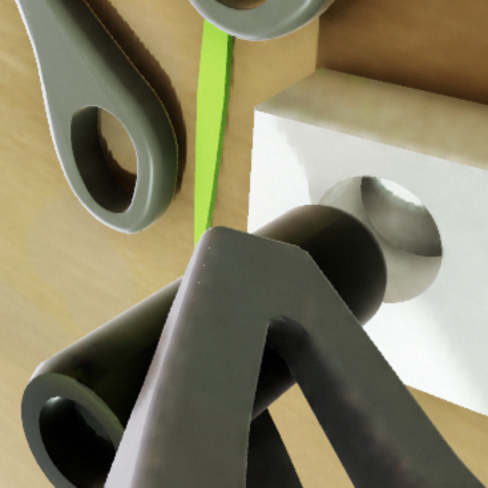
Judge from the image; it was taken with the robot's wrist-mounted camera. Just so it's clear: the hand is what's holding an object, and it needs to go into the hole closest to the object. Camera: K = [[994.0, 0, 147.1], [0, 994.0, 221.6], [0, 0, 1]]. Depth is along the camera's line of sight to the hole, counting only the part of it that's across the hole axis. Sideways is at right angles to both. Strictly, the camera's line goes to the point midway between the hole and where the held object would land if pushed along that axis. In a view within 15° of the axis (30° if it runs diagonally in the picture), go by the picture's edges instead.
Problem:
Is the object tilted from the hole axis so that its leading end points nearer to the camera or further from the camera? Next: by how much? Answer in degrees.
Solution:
nearer, 1.0 degrees
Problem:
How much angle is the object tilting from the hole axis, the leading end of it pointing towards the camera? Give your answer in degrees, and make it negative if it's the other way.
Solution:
1.0
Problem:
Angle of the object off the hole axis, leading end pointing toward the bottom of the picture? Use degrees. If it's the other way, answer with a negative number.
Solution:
3.9
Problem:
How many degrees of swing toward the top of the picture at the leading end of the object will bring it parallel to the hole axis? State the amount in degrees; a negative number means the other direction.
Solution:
3.9
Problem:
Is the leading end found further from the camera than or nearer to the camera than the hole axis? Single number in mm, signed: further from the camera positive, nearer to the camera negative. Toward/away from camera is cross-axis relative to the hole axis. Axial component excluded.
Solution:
0.4
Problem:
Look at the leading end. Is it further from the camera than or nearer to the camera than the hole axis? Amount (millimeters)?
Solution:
further, 0.4 mm
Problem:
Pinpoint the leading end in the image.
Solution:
(331, 263)
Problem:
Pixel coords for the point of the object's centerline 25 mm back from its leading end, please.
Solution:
(232, 334)
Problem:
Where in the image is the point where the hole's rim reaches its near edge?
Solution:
(419, 200)
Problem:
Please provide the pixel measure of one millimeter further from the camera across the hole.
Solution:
5.4
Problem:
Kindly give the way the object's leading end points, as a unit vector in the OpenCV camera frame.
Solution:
[0.64, -0.34, 0.69]
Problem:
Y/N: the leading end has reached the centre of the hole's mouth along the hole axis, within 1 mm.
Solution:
no
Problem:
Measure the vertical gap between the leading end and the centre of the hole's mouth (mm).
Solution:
11.3 mm
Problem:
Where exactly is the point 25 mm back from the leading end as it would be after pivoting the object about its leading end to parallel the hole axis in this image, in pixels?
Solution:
(243, 342)
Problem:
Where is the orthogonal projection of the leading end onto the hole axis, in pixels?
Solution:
(342, 271)
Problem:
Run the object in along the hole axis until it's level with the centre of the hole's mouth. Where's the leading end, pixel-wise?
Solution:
(364, 233)
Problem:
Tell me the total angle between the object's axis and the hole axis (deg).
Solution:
4.0 degrees
